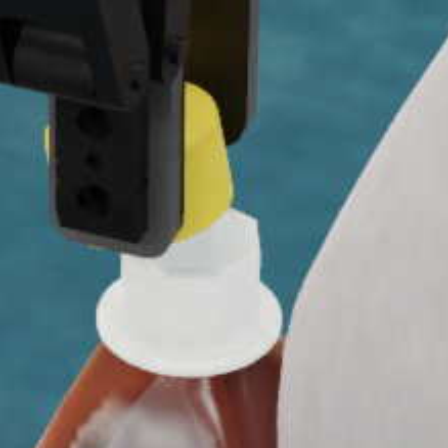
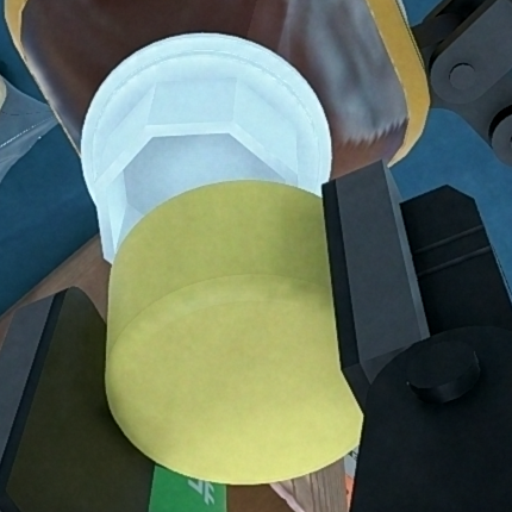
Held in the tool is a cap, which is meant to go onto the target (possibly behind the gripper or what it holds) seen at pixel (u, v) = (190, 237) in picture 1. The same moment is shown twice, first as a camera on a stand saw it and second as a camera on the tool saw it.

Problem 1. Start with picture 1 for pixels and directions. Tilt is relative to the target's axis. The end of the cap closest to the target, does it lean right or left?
It leans right.
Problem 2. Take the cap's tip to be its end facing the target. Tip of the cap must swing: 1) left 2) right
1
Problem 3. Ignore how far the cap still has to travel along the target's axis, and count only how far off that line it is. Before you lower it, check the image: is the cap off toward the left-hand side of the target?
Yes
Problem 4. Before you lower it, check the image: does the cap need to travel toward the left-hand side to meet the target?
No
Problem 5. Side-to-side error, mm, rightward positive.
-7.9 mm
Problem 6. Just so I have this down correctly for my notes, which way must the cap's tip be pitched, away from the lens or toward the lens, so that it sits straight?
Away
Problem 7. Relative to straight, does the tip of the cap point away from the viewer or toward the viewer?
toward
